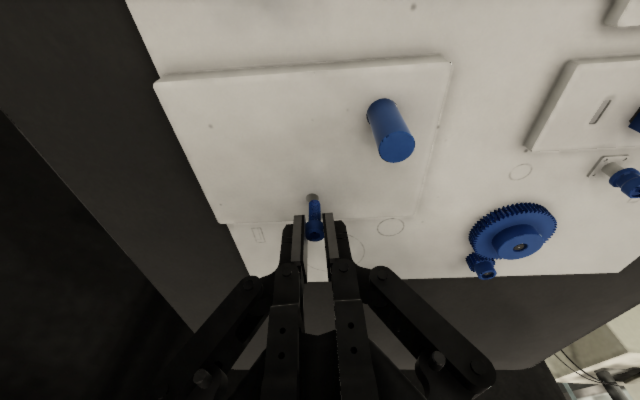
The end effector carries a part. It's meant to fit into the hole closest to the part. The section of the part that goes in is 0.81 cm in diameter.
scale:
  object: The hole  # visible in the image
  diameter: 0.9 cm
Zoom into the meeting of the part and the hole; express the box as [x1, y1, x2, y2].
[270, 160, 370, 260]
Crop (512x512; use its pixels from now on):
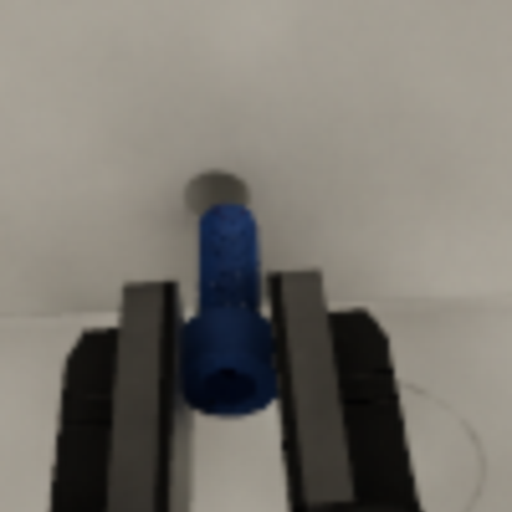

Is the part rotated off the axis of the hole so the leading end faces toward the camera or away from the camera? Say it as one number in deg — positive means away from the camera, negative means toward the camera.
-2

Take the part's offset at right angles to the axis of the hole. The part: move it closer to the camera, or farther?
Closer

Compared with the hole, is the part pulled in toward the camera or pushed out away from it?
Pushed out

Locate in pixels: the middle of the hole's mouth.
x=216, y=196

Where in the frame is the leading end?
x=228, y=224

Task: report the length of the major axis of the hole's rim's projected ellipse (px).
65 px

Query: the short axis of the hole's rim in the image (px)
49 px

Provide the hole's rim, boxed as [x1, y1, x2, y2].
[184, 172, 248, 221]

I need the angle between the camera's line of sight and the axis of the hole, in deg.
42°

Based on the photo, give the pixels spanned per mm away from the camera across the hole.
5.4

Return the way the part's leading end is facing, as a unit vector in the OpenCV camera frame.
[-0.02, -0.70, 0.72]

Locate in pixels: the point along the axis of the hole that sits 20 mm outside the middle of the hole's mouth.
x=212, y=301

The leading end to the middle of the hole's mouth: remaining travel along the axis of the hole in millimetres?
3.4 mm

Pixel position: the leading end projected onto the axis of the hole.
x=215, y=213

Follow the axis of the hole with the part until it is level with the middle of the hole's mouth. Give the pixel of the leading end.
x=228, y=208
